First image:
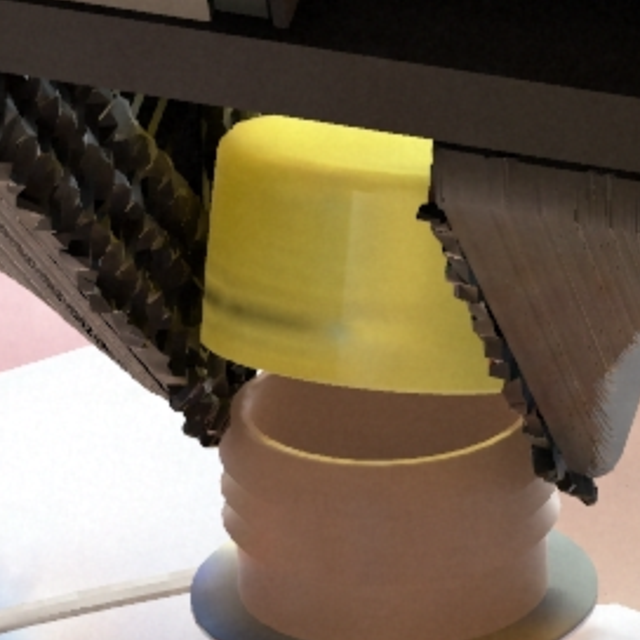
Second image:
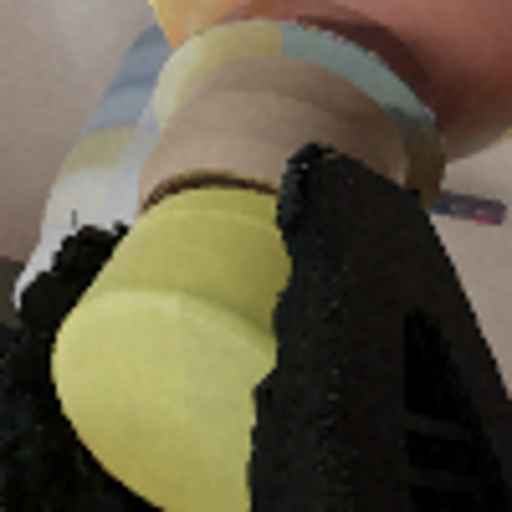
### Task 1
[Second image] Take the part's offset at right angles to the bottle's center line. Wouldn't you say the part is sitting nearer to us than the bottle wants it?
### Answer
No

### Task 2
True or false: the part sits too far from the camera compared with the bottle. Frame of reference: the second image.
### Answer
True

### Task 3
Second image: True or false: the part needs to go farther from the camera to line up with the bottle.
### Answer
False

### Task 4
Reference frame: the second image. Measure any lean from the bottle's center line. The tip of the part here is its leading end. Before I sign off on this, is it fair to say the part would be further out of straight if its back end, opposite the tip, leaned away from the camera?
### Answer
No

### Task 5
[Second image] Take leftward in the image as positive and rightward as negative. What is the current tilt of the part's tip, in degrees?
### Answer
-8°

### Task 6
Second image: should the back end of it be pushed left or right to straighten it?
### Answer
right

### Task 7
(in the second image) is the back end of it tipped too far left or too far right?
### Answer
left

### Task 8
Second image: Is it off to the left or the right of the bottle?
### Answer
right

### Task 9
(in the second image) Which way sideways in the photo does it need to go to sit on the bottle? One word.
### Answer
left
